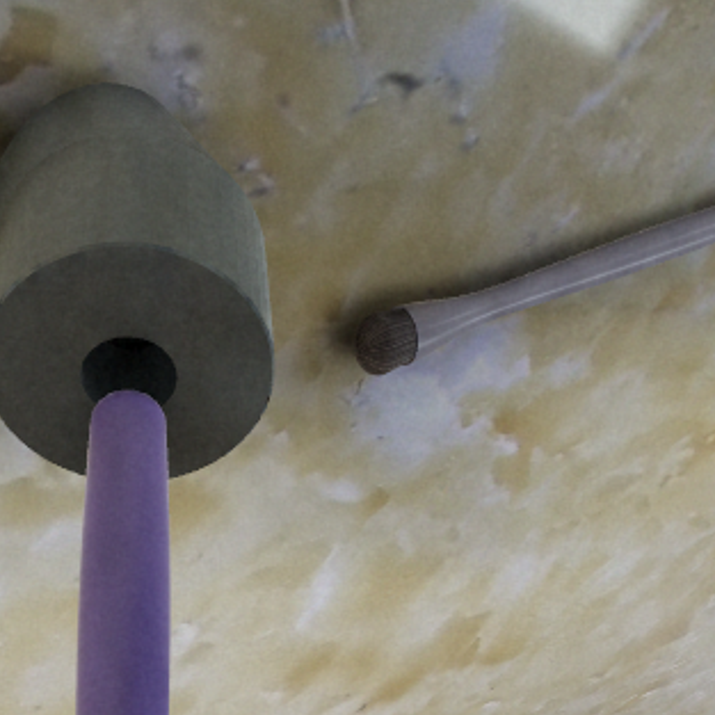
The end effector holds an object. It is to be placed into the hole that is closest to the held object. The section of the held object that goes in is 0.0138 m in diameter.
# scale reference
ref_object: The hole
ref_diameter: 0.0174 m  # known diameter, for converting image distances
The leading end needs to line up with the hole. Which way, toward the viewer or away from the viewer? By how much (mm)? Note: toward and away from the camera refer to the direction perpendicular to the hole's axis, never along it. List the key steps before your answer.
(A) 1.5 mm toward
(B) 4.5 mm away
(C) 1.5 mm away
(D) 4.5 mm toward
Leading end at [128, 401], hole at [128, 377]
Gap along the axis ≈ 11.8 mm
Pushed straight in, it lands at [129, 357]
Its miss has a component of 20.6 px toward the viewer
Scale that way ≈ 4.57 px/mm
Offset = 20.6 / 4.57 = 4.5 mm
Answer: B
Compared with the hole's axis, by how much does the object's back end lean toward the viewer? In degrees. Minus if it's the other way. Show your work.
Leading end at [128, 401]
50 mm back along its center line: [123, 659]
If it were straight, that would be at [122, 630]
The difference has a component of 32.1 px away from the viewer
At about 4.08 px/mm, that's 32.1 / 4.08 = 7.9 mm
Its back end leans asin(7.9 / 50) = 9° that way, so its leading end points toward the viewer
Answer: -9
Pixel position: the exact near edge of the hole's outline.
[130, 336]
